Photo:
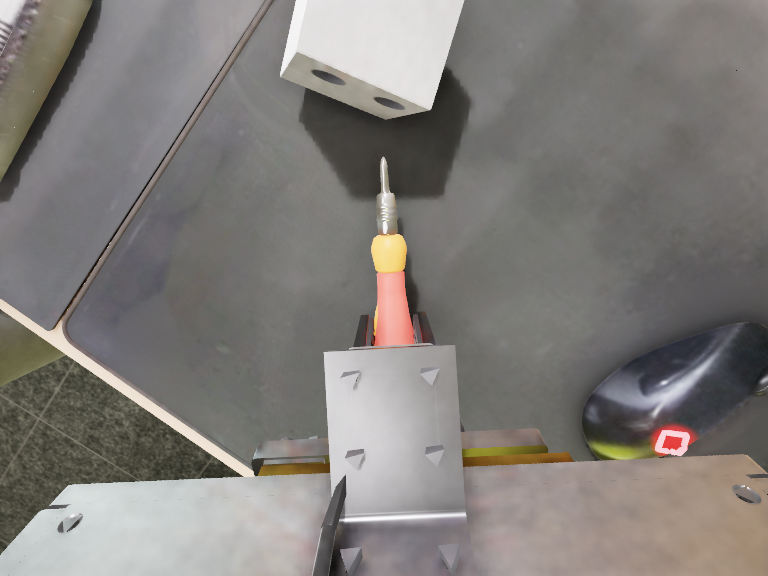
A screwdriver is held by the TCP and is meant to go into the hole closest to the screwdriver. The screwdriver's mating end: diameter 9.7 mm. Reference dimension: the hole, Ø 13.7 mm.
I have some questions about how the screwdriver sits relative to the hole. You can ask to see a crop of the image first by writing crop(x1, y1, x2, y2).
crop(310, 50, 500, 240)
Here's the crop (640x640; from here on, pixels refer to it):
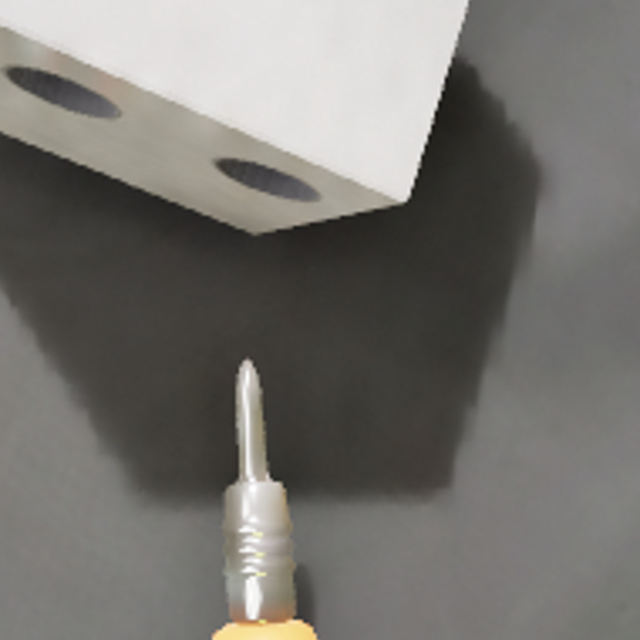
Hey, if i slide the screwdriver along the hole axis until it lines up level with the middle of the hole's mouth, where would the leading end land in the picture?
(295, 189)
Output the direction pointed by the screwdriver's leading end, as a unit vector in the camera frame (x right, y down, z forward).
[-0.07, -0.98, -0.21]
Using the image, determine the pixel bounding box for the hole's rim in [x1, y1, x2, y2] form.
[215, 158, 317, 200]
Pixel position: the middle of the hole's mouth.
(266, 180)
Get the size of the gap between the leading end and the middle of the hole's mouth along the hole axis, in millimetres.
22.1
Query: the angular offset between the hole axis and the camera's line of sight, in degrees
78
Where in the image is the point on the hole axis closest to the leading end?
(218, 351)
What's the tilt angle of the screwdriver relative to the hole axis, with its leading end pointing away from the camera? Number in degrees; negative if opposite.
2
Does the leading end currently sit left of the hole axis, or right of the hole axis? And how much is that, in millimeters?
3.9 mm right
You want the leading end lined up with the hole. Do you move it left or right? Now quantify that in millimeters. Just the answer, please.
3.9 mm left
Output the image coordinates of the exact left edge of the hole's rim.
(215, 163)
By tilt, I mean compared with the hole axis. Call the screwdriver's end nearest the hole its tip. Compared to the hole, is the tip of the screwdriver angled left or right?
Left.
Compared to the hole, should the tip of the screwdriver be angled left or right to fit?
Right.
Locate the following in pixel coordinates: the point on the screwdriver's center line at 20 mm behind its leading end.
(256, 513)
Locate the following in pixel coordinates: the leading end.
(246, 360)
